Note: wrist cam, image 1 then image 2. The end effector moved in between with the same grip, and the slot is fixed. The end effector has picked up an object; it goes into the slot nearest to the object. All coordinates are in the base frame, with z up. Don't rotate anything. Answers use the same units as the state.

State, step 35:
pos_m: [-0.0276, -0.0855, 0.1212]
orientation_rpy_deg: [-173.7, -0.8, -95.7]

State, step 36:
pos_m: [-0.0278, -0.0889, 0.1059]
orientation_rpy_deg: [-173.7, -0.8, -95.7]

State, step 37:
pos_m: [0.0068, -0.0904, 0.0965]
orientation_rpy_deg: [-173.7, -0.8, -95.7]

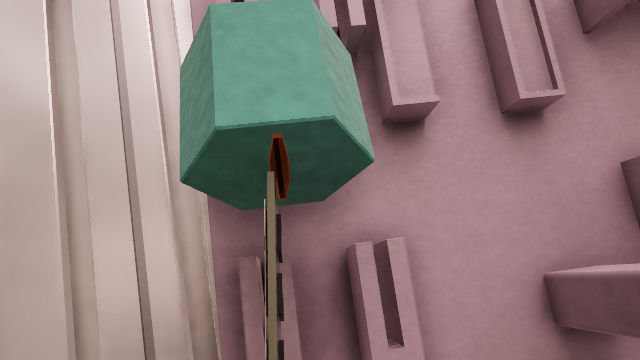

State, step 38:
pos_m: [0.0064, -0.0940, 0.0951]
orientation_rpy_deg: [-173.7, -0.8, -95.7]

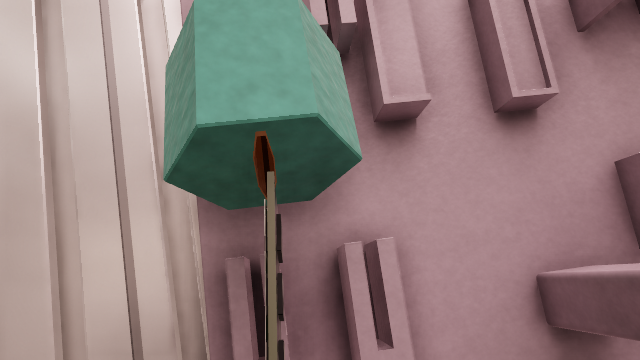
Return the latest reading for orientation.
[-173.7, -0.8, -95.7]
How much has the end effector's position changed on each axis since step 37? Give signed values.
[-0.0004, -0.0036, -0.0014]
